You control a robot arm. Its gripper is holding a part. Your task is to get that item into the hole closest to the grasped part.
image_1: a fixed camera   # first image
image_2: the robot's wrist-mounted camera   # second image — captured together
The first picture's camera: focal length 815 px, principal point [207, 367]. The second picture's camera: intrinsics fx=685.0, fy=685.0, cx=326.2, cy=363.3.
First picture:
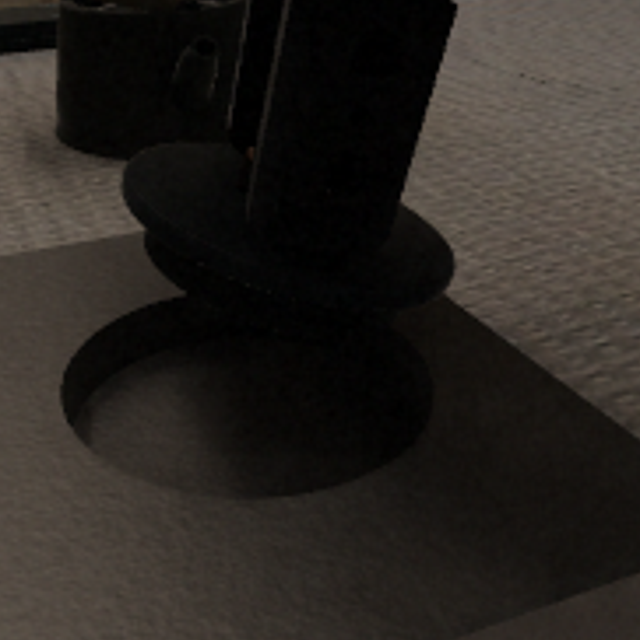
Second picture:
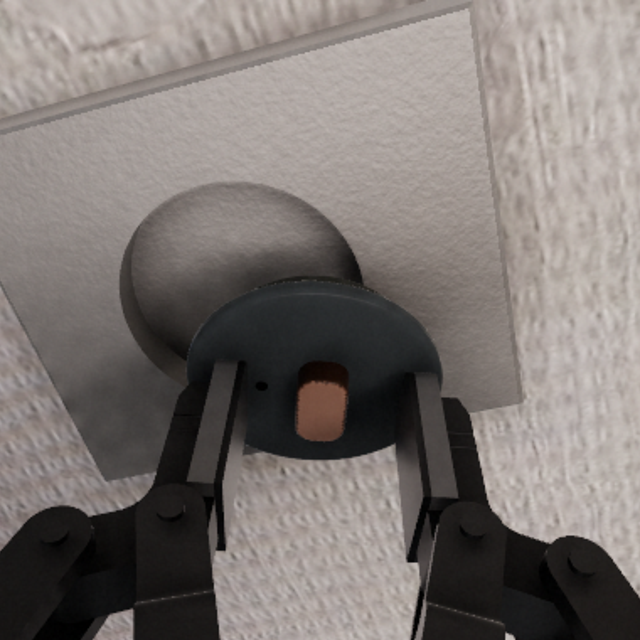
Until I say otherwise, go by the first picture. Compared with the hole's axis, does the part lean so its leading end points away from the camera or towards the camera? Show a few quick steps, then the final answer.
Leading end at [272, 268]
10 mm back along its center line: [288, 219]
If it were straight, that would be at [273, 218]
The difference has a component of 0.8 px away from the camera
At about 2.2 px/mm, that's 0.8 / 2.2 = 0.4 mm
Its back end leans asin(0.4 / 10) = 2° that way, so its leading end points towards the camera
=> Towards

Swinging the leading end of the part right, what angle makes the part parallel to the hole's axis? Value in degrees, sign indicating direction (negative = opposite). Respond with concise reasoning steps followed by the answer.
Leading end at [272, 268]
10 mm back along its center line: [288, 219]
If it were straight, that would be at [273, 218]
The difference has a component of 15.2 px right
At about 5.6 px/mm, that's 15.2 / 5.6 = 2.7 mm
Its back end leans asin(2.7 / 10) = 16° that way, so its leading end points left
=> 16

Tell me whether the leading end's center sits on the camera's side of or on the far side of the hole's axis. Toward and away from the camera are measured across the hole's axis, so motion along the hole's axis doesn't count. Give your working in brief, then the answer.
The first picture: leading end at [272, 268], hole at [245, 374]
The second picture: leading end at [316, 350], hole at [242, 302]
Let g be the gap along the axis, d the offset away from the first picture's camera, and s the offset to the right in the first picture
s ≈ 4.6 mm
In the first picture it looks 19.7 mm out along the axis: 0.83 g + 0.56 d - 0.01 s = 19.7
In the second picture it looks 20.8 mm across the axis (right is positive): 0.99 d + 0.14 s = 20.8
Solving: g = 10.1 mm, d = 20.4 mm
=> Far side

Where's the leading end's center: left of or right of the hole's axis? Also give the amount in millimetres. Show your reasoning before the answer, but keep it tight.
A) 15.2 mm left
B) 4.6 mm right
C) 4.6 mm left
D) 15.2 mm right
Leading end at [272, 268], hole at [245, 374]
Gap along the axis ≈ 10.1 mm
Pushed straight in, it lands at [271, 315]
Its miss has a component of 25.5 px right
Scale that way ≈ 5.5 px/mm
Offset = 25.5 / 5.5 = 4.6 mm
=> B
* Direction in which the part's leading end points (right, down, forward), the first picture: [-0.25, 0.82, 0.51]
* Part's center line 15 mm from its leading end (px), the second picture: [313, 395]
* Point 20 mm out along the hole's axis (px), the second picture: [231, 340]
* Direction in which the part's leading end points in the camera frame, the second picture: [0.03, -0.73, 0.68]
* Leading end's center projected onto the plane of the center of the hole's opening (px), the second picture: [317, 330]
